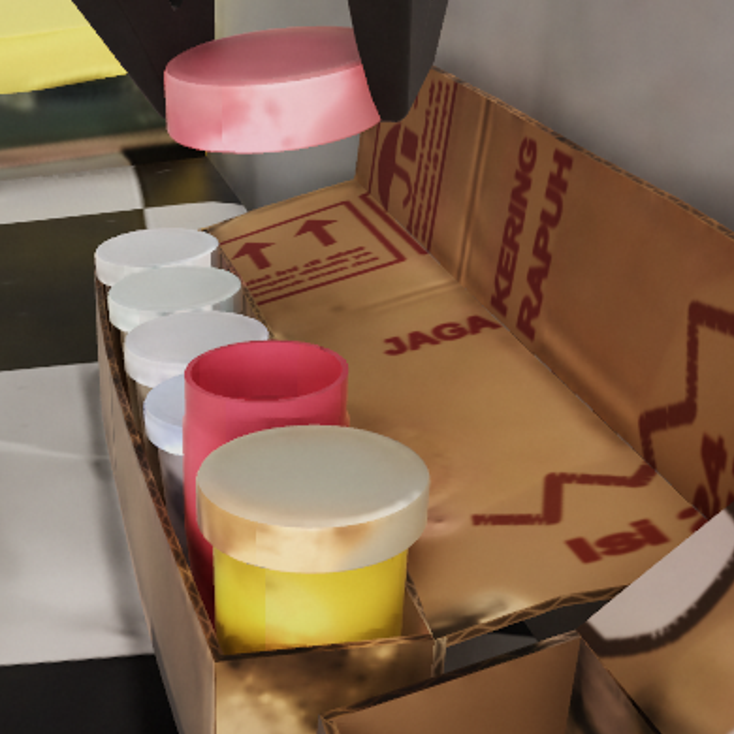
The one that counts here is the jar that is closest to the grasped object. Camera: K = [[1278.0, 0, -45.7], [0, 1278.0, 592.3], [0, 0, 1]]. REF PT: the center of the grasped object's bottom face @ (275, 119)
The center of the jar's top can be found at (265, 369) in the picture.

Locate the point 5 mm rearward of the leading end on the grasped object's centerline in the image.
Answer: (275, 82)
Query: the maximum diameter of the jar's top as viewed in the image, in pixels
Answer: 165 px
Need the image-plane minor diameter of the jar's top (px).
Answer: 63 px
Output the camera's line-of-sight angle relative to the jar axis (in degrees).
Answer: 67 deg
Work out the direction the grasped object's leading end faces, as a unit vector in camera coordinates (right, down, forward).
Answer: [0.15, 0.81, 0.56]
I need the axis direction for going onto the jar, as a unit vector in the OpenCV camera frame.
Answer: [0.11, 0.84, 0.53]
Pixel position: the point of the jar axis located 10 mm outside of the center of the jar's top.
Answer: (266, 308)
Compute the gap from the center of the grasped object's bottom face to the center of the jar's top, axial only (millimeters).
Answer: 37.2 mm
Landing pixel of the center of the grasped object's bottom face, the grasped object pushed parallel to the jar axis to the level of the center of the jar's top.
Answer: (271, 364)
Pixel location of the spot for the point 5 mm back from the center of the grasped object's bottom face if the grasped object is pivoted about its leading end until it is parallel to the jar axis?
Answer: (276, 82)
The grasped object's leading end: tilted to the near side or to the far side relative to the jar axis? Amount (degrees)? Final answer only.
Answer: Far side, 3 deg
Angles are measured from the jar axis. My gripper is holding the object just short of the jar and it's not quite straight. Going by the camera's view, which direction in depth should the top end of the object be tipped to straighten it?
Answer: Away from the camera
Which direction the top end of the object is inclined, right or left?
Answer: It is inclined to the left.
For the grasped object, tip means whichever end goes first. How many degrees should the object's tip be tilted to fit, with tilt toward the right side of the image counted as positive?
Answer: -2°
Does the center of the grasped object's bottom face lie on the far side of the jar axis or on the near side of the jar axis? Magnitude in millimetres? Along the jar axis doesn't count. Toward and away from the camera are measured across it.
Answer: Far side, 2.1 mm
